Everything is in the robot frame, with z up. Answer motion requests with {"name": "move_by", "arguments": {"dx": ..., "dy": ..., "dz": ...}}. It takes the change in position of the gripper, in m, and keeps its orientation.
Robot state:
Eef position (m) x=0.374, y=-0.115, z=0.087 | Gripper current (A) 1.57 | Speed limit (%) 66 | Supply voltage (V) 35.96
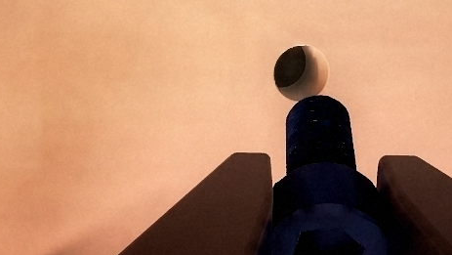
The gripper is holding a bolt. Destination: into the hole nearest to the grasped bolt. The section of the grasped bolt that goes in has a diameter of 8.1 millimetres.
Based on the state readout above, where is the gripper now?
x=0.374, y=-0.115, z=0.087
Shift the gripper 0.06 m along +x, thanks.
{"name": "move_by", "arguments": {"dx": 0.060, "dy": 0.000, "dz": 0.000}}
